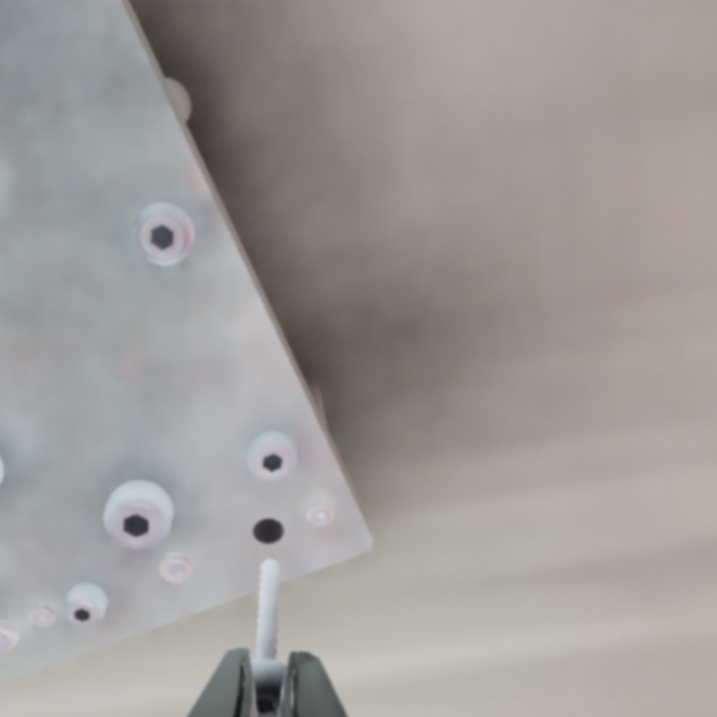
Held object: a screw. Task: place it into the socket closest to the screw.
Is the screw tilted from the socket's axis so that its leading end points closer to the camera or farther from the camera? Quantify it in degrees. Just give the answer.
5° closer

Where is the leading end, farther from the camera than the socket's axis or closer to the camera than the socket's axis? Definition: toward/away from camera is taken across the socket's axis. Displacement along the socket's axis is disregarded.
Closer

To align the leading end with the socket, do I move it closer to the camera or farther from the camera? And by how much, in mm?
4.3 mm farther

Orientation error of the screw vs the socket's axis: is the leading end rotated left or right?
Right

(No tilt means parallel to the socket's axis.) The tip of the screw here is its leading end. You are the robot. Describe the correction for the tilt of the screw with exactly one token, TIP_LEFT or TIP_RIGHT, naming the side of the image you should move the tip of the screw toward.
TIP_LEFT

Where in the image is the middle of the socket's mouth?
(268, 531)

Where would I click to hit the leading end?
(270, 564)

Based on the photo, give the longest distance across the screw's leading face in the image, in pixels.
19

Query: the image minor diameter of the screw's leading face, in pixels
14

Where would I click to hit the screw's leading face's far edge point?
(270, 571)

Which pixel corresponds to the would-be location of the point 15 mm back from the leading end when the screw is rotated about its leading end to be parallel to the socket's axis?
(272, 628)

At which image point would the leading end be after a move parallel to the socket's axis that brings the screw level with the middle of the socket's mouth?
(268, 513)
